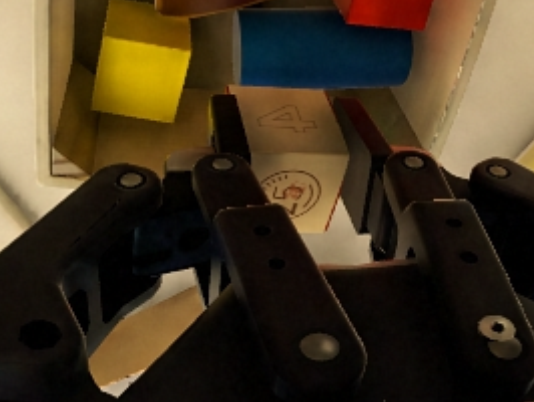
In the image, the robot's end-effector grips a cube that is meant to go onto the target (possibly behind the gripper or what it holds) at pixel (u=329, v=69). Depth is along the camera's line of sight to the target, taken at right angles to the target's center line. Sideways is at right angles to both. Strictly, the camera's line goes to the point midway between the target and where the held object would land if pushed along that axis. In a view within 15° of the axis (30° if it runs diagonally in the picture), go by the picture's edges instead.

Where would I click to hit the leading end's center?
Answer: (267, 126)
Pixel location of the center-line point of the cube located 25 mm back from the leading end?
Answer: (281, 183)
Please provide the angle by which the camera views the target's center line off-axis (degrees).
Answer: 34 degrees
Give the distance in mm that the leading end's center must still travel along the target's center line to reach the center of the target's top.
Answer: 30 mm
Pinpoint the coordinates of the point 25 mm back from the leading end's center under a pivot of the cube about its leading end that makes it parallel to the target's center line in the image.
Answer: (280, 182)
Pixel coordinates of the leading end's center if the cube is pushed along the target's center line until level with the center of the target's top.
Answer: (254, 74)
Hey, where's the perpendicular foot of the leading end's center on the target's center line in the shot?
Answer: (352, 120)
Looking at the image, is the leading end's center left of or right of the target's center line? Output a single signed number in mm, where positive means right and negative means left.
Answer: -25
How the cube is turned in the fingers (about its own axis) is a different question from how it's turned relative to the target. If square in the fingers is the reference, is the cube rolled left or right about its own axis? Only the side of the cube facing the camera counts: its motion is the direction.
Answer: right
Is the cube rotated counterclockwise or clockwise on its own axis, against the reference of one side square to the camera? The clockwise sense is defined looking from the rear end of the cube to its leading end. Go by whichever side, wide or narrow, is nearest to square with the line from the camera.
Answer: clockwise
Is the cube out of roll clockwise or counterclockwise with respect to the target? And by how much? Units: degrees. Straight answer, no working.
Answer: clockwise, 6 degrees
